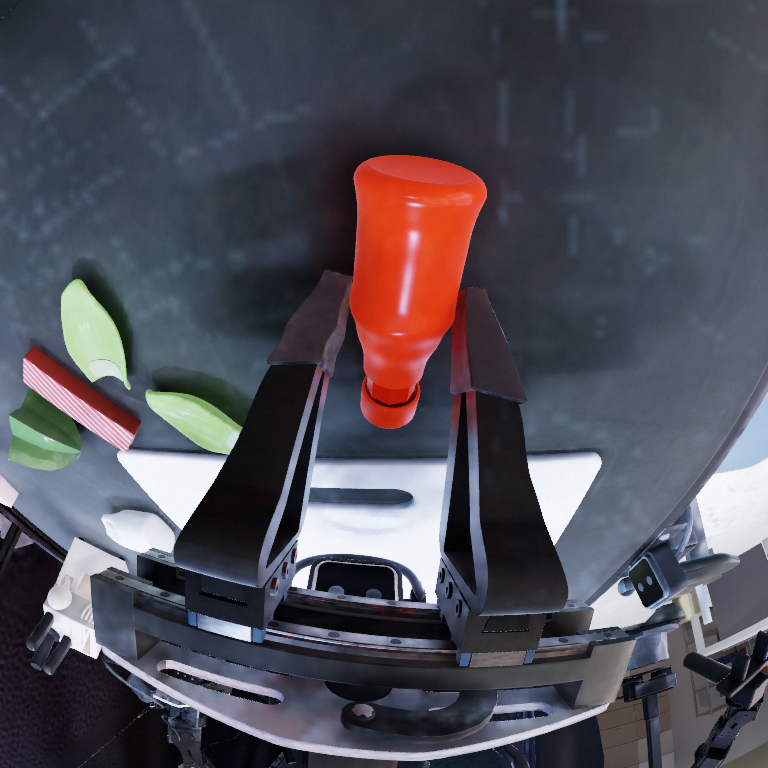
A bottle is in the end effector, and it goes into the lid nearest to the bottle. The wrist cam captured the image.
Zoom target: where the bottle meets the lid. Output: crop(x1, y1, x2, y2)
crop(290, 190, 550, 450)
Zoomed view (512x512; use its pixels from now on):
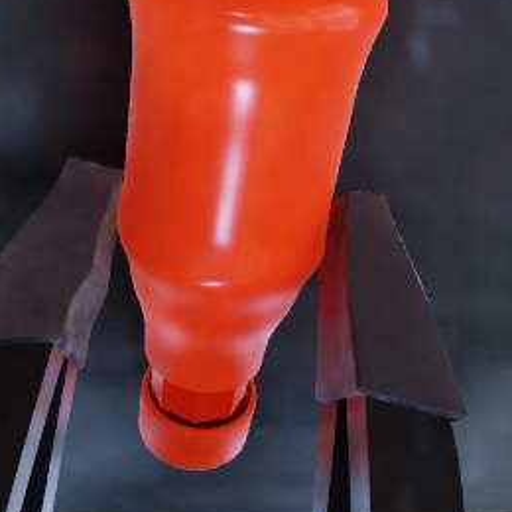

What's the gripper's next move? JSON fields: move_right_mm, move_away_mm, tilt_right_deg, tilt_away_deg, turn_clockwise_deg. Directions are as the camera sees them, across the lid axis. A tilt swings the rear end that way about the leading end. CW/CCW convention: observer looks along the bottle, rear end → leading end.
{"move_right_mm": 0.3, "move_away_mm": 3.6, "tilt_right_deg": 1, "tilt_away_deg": -3, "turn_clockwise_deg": 0}

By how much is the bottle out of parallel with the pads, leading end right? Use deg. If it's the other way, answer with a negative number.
-1

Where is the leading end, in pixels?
[198, 388]

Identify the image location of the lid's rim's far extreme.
[206, 350]

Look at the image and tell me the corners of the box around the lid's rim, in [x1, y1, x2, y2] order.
[150, 350, 248, 426]

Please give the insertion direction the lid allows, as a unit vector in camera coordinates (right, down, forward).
[-0.10, 0.64, 0.76]

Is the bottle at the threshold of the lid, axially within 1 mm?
No

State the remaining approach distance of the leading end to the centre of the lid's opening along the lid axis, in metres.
0.0038 m

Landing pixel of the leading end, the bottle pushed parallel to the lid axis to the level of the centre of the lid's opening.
[195, 402]

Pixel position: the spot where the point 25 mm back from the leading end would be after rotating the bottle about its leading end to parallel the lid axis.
[217, 278]
